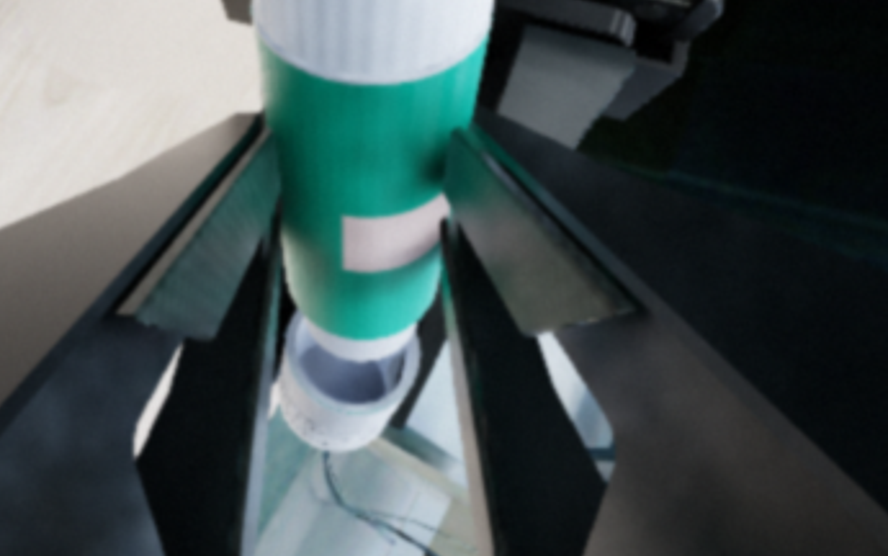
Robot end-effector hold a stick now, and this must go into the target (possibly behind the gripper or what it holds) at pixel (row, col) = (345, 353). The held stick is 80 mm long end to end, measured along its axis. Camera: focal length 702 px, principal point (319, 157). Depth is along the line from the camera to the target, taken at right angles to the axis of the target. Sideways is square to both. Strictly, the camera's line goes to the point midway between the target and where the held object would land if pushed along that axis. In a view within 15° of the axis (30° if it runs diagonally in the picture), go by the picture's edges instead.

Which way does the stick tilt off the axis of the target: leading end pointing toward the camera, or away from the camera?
toward
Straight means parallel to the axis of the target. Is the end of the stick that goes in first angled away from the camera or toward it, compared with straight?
toward
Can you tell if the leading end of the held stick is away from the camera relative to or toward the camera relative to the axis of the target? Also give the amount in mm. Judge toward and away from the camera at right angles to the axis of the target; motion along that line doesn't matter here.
away, 2.9 mm
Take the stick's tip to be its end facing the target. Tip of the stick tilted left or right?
Right
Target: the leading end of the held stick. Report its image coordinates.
(360, 306)
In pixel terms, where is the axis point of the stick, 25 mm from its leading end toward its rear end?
(363, 225)
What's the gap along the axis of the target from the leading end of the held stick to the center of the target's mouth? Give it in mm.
10.6 mm
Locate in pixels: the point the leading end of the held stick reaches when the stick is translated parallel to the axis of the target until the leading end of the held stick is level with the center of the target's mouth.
(352, 328)
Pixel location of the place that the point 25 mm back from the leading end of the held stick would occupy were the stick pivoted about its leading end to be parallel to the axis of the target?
(385, 237)
